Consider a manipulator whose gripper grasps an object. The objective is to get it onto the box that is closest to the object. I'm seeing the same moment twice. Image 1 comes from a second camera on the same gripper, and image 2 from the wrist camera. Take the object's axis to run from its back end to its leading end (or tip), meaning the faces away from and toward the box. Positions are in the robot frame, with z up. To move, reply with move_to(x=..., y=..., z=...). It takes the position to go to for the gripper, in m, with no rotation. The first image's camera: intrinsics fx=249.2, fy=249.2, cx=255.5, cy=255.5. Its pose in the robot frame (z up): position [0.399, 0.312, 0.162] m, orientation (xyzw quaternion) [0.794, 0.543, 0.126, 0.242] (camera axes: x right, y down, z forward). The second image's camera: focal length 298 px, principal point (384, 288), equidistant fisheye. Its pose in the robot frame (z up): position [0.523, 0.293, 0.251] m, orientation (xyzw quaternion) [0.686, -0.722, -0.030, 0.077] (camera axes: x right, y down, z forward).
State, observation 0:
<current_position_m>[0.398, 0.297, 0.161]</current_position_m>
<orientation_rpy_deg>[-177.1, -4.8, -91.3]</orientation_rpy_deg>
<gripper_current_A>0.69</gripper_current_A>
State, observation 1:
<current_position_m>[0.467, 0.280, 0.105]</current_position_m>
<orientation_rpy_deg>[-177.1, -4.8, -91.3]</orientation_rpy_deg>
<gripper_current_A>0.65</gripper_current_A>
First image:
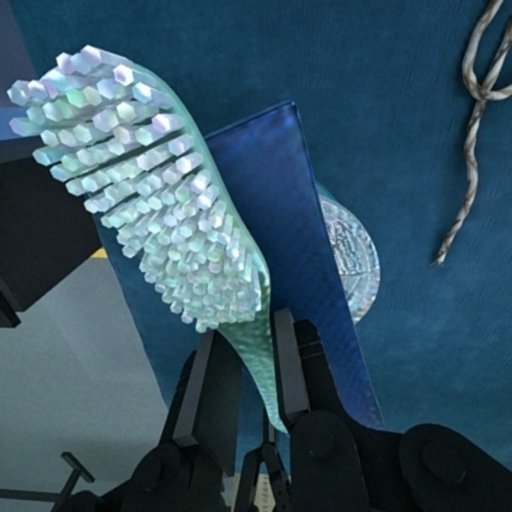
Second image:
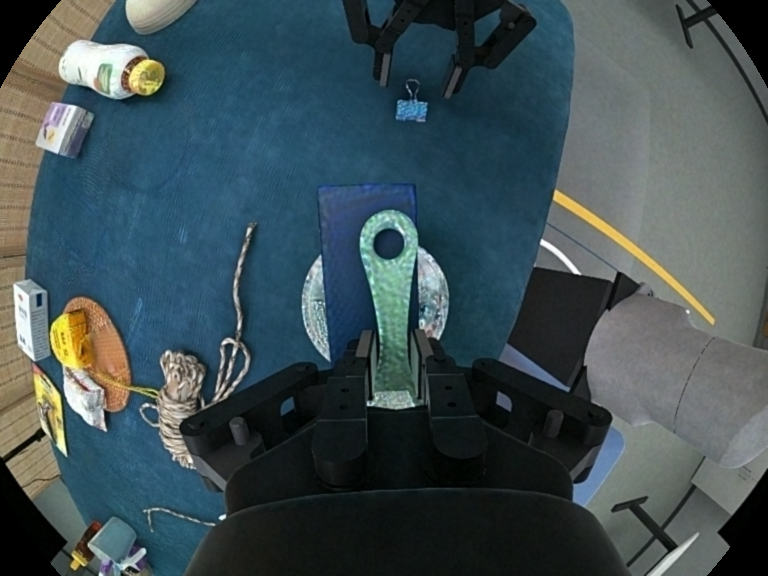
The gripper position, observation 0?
[0.398, 0.297, 0.161]

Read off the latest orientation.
[-177.1, -4.8, -91.3]

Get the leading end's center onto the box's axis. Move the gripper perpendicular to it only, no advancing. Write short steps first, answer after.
Now at [0.467, 0.280, 0.105]
Move by [0.019, 0.010, 0.000]
x: 0.467 + 0.019 = 0.486
y: 0.280 + 0.010 = 0.290
z: 0.105 + 0.000 = 0.105
Final answer: move_to(x=0.486, y=0.290, z=0.105)
